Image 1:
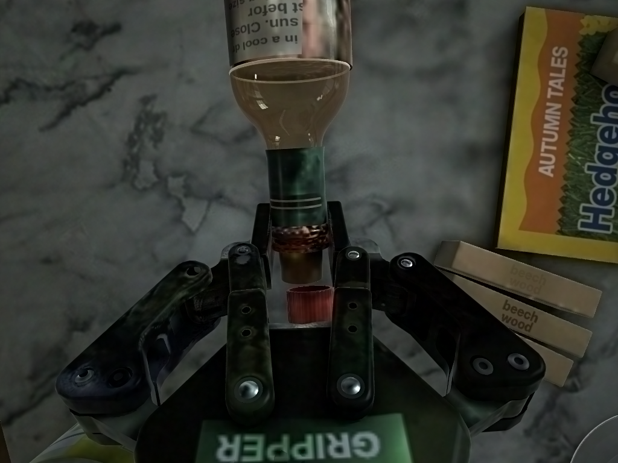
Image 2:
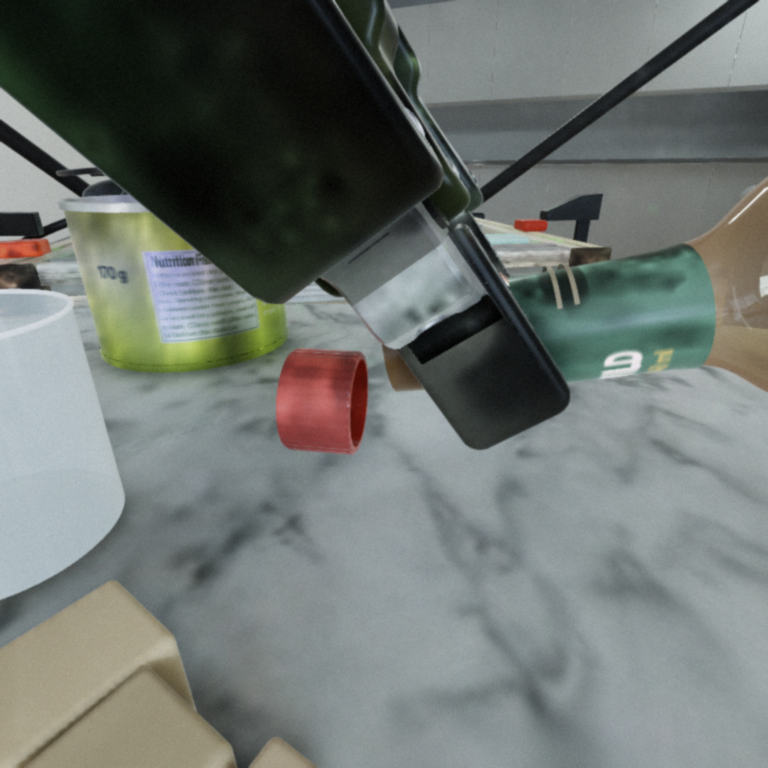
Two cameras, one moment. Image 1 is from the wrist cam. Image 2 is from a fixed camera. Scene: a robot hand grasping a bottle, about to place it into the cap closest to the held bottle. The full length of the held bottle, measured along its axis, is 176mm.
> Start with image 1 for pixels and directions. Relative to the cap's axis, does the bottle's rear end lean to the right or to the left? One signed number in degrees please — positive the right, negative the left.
0
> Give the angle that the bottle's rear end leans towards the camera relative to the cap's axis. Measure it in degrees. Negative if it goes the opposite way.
12
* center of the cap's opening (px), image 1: (309, 288)
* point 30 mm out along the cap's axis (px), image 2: (492, 411)
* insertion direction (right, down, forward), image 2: [-0.99, -0.06, 0.14]
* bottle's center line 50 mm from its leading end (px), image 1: (295, 168)
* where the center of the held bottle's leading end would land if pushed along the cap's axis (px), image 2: (360, 348)
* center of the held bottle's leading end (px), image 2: (391, 350)
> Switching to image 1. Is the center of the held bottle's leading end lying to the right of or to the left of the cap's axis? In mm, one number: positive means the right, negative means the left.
-3.3
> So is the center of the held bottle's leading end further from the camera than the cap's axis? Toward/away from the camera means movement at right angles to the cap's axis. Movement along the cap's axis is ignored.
no
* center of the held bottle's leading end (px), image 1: (302, 277)
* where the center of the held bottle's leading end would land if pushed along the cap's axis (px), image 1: (302, 293)
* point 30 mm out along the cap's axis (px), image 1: (306, 228)
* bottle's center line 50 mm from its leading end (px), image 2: (635, 313)
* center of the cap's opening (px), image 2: (359, 403)
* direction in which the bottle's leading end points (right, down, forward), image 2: [-0.96, 0.13, 0.23]
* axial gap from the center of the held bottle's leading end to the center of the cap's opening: 7.1 mm
